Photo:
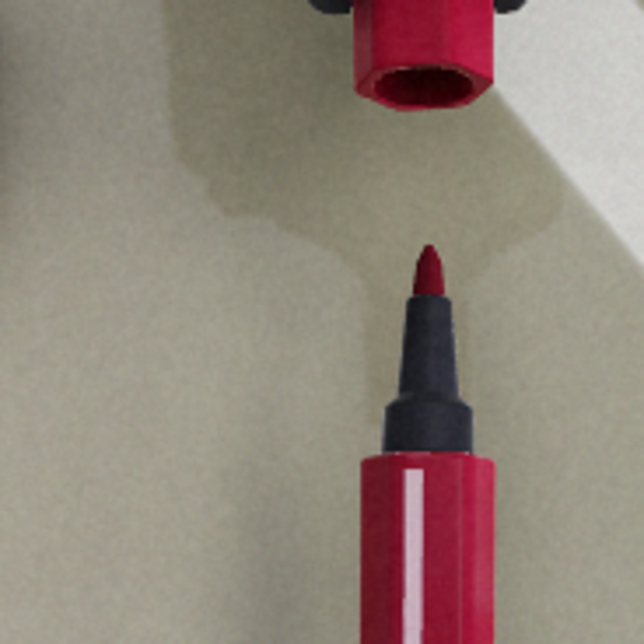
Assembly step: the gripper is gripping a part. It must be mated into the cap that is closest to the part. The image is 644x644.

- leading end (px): (429, 243)
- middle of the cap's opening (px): (423, 88)
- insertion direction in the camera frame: [-0.01, -1.00, 0.00]
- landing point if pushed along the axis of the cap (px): (427, 86)
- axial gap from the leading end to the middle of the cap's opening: 12.9 mm
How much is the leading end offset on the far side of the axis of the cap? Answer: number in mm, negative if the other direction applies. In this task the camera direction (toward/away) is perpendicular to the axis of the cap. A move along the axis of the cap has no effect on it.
-0.4
